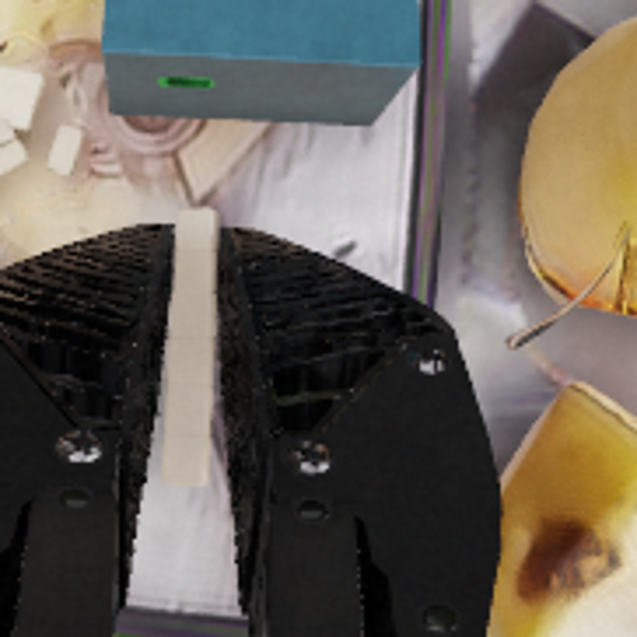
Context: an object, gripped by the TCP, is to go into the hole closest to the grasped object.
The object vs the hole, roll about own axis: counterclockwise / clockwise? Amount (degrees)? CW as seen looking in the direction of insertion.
Hard to tell from this view: somewhere between 12° counterclockwise and 51° counterclockwise. A closer look or another angle would help.
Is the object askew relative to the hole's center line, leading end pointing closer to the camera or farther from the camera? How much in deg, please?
Farther, 1°
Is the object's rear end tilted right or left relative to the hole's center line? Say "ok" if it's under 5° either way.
ok
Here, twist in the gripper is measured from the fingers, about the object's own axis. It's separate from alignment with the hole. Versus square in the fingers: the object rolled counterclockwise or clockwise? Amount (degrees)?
Unclear from this view: probably between 15° clockwise and 24° counterclockwise. A closer look or another angle would help.
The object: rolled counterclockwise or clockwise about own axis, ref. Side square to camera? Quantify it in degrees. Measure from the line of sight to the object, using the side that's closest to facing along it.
Hard to tell from this view: probably between 5° clockwise and 33° counterclockwise. A closer look or another angle would help.
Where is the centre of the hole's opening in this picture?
[186, 82]
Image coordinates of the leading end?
[198, 209]
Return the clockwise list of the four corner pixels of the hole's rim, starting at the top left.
[164, 77], [210, 79], [208, 87], [163, 85]
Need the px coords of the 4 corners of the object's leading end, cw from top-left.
[176, 208], [213, 207], [220, 211], [183, 212]
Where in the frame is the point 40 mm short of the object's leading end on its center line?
[186, 449]
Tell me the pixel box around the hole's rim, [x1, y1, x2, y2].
[163, 77, 210, 87]
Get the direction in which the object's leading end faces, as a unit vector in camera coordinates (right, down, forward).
[0.06, -0.97, 0.25]
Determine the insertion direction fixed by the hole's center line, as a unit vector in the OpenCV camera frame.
[0.05, -0.97, 0.24]
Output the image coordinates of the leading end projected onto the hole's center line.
[181, 209]
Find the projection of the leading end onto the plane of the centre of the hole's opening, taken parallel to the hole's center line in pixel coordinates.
[202, 82]
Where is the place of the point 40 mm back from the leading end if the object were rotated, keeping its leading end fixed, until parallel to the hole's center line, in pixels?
[188, 448]
